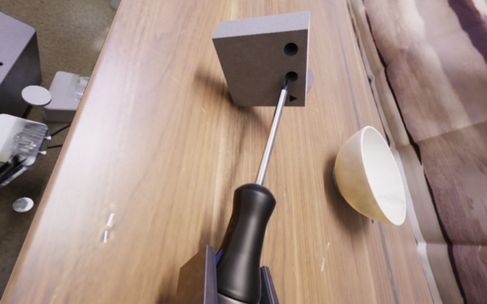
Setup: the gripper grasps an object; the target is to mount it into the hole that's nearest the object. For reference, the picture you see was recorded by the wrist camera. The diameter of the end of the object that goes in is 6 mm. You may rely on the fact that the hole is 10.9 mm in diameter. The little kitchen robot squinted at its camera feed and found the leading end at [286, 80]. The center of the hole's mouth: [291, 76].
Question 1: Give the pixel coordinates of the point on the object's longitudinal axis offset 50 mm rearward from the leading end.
[274, 126]
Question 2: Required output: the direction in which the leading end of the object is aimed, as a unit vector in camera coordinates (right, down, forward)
[0.28, -0.86, 0.43]
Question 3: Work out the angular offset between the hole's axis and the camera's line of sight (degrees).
38 degrees
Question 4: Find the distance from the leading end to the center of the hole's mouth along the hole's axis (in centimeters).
0.3 cm
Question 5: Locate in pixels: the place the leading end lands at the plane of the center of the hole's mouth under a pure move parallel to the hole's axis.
[287, 78]
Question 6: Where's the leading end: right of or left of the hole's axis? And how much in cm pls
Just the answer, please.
Left, 0.4 cm
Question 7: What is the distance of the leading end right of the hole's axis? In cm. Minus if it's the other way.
-0.4
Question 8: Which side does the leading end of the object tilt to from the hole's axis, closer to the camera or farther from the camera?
Closer
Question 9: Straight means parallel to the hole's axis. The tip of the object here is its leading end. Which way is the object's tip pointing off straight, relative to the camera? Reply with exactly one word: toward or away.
toward
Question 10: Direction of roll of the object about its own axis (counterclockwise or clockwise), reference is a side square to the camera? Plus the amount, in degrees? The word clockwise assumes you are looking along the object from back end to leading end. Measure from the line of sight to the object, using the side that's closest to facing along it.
Can't tell exactly from this view: somewhere between 9 degrees clockwise and 32 degrees counterclockwise. I'd look again from closer, or from another side.
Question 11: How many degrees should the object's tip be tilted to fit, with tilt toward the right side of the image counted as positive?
-4°
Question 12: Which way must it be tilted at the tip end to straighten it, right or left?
left
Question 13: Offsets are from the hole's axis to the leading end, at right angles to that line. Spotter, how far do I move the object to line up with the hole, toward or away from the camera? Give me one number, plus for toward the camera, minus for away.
+2 mm
